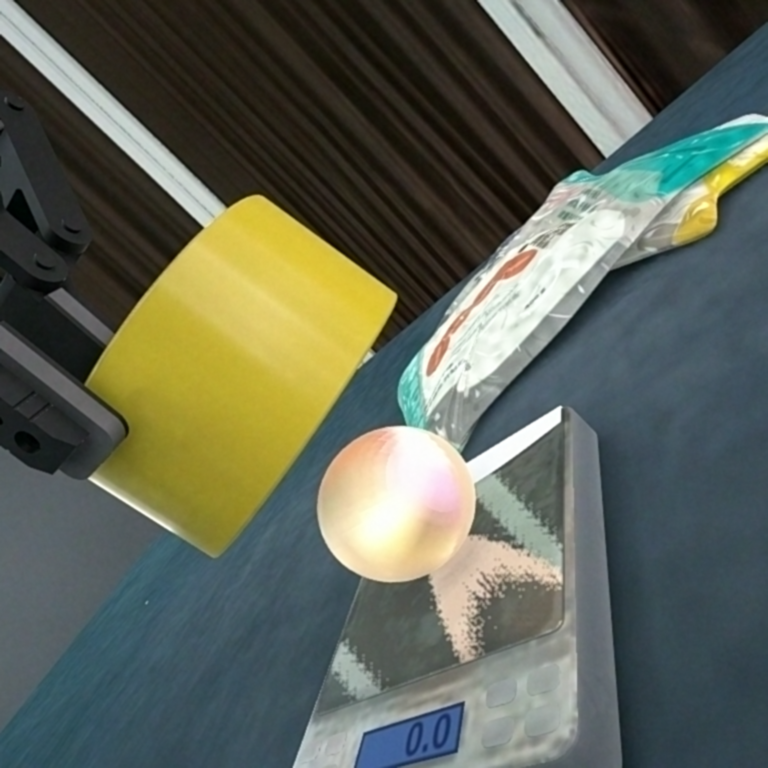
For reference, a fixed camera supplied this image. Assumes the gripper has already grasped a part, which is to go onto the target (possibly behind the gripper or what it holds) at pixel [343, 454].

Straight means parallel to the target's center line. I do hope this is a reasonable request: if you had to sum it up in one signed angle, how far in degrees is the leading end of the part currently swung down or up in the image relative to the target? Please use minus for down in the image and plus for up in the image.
+8°
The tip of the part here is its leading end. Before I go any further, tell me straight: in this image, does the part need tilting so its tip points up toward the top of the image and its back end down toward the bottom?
No
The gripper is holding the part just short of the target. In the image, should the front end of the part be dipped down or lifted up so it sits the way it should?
down
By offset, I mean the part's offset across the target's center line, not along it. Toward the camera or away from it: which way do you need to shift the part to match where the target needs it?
Toward
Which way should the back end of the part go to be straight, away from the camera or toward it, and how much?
Toward the camera, 5 degrees.
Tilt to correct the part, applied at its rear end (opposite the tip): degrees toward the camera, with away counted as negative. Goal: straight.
5°
